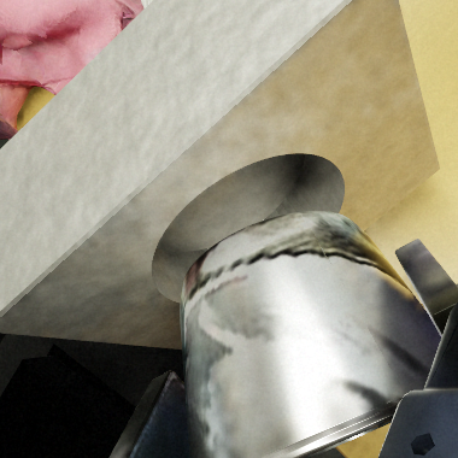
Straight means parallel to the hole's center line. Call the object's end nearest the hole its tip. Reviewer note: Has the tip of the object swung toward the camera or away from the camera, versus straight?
The tip has swung 2.4° toward the camera.
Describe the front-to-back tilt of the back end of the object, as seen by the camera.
Leaning away from the camera
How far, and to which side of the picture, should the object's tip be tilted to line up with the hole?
11.3° to the left
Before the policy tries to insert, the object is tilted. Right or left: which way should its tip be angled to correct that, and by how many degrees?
Left, 11.3 degrees
